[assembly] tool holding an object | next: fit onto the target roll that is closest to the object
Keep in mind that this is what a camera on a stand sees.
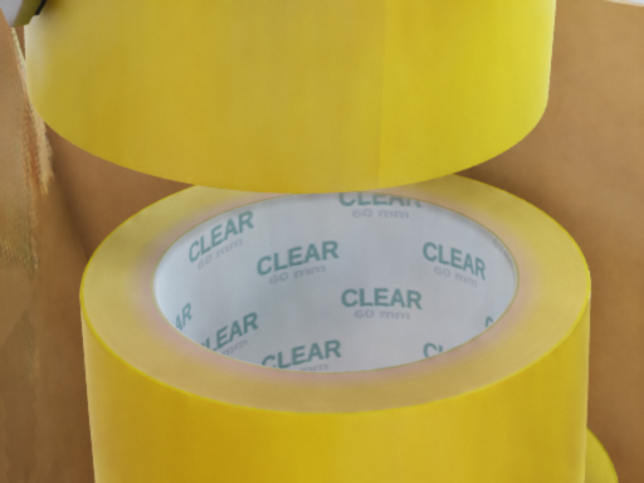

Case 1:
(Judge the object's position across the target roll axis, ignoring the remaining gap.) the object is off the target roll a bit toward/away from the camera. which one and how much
away, 3.6 mm
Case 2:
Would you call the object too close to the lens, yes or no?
No
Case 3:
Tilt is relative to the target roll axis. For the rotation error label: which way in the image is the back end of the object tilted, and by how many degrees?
Right, 3.0°
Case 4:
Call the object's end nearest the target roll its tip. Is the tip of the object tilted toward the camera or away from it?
toward
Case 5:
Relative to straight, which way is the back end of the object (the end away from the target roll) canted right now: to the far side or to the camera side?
Far side
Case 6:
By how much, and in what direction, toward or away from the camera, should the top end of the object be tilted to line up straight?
1.6° toward the camera
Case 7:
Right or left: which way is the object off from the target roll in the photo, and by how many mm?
Left, 9.5 mm
